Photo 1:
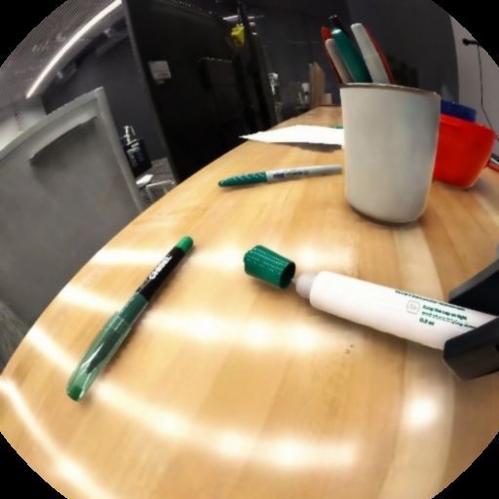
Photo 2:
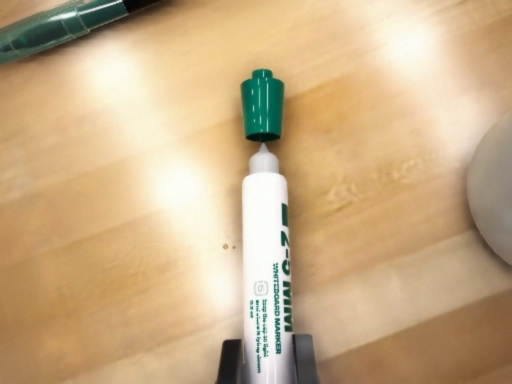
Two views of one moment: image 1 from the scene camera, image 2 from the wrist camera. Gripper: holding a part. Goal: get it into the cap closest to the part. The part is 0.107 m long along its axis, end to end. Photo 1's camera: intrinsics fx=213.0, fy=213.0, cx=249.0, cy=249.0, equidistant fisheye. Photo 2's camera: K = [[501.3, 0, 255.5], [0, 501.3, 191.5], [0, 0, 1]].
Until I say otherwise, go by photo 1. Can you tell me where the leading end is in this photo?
(291, 279)
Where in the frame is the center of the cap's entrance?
(287, 275)
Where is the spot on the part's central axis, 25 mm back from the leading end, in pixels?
(337, 294)
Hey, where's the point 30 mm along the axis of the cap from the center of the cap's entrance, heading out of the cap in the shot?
(342, 300)
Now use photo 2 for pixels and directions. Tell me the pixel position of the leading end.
(263, 143)
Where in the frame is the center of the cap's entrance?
(263, 137)
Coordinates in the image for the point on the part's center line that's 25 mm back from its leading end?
(265, 202)
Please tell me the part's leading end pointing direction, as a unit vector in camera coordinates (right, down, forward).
[-0.02, -0.95, 0.31]
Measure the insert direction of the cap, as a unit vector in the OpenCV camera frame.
[-0.01, -0.99, 0.15]
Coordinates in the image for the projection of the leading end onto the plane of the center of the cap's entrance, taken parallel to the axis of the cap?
(263, 138)
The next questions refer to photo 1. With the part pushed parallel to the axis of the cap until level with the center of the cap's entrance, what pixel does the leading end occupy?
(288, 278)
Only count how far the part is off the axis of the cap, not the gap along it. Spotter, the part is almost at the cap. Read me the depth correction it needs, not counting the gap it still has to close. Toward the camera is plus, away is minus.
+1 mm
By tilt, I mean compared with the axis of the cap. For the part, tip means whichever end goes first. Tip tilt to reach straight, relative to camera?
7° toward the camera.
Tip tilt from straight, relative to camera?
7° away from the camera.
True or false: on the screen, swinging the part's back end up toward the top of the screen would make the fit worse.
True
